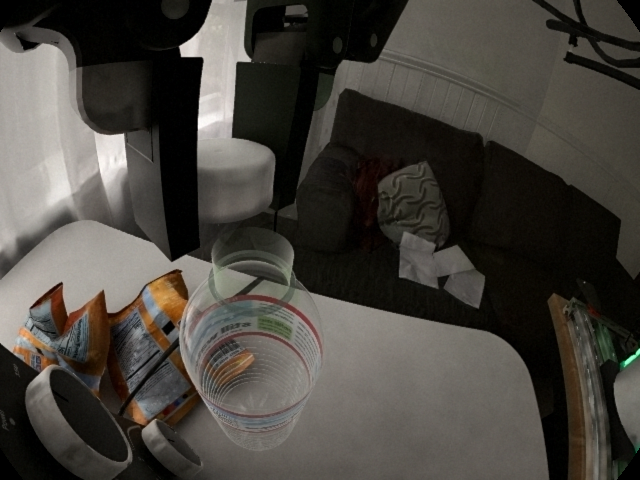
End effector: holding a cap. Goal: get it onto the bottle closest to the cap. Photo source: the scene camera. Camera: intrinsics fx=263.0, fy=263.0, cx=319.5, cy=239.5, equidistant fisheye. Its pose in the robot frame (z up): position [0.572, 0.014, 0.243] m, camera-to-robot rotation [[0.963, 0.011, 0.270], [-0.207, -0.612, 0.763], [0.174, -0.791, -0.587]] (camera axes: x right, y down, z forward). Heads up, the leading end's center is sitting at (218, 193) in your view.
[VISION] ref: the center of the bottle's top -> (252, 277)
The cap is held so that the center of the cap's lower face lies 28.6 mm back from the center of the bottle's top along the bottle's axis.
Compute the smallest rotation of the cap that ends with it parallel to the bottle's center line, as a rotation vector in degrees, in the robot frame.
[1, 0, 0]
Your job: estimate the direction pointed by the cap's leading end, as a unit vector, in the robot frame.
[-0.01, -0.02, -1.00]
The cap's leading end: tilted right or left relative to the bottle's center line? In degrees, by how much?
0 deg
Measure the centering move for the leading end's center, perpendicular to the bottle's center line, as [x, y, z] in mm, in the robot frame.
[9.0, -0.9, 0.0]
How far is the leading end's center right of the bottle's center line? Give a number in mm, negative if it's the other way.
-8.9
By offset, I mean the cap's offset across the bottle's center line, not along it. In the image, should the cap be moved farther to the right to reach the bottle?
Yes
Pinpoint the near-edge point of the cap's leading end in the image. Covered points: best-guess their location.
(215, 223)
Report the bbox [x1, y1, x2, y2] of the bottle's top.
[208, 249, 296, 313]
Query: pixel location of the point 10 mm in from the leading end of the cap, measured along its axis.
(219, 155)
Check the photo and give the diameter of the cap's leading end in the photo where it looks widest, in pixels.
107 px
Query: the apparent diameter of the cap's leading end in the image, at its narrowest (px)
50 px
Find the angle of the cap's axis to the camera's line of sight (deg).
63 deg
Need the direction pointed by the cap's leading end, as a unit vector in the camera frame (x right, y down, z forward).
[-0.17, 0.80, 0.57]
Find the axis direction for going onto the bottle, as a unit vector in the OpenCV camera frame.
[-0.17, 0.79, 0.59]
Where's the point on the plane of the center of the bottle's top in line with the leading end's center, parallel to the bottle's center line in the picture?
(224, 275)
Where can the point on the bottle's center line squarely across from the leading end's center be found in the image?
(254, 196)
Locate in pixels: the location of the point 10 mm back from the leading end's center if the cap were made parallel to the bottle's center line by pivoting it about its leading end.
(218, 155)
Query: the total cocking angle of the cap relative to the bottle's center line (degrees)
1 deg
